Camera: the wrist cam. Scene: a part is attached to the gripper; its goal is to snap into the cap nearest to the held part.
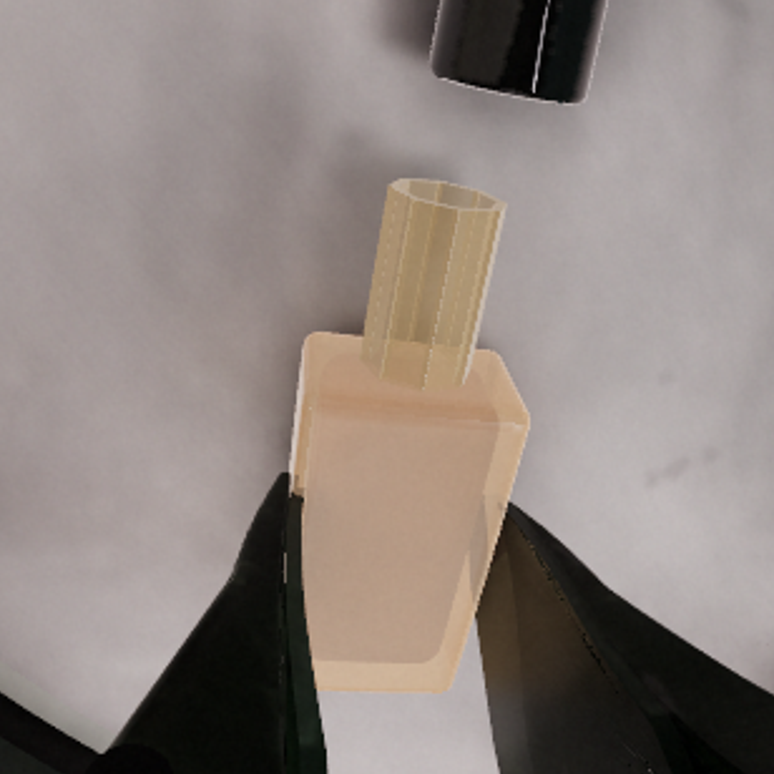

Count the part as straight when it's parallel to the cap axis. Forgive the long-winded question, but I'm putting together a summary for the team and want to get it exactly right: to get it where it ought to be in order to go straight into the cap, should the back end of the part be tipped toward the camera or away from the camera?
Away
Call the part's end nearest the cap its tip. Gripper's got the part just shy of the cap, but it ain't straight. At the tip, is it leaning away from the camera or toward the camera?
Away
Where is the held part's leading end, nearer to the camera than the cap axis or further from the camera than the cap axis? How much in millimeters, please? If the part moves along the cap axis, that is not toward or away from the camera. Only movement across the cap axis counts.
Can't tell exactly from this view: probably between 4.0 mm nearer and 10.0 mm further. I'd look again from closer, or from another side.
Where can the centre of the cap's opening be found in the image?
[506, 87]
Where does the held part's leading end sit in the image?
[448, 194]
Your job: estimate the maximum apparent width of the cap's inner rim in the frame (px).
137 px
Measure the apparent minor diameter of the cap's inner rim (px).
14 px
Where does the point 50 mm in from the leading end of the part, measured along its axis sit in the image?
[391, 491]
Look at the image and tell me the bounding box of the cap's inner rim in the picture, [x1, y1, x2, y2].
[439, 73, 573, 103]
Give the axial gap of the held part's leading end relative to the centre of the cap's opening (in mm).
15.9 mm
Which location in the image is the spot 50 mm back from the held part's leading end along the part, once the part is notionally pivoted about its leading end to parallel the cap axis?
[396, 483]
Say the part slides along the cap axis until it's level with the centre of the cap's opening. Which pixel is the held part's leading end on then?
[470, 80]
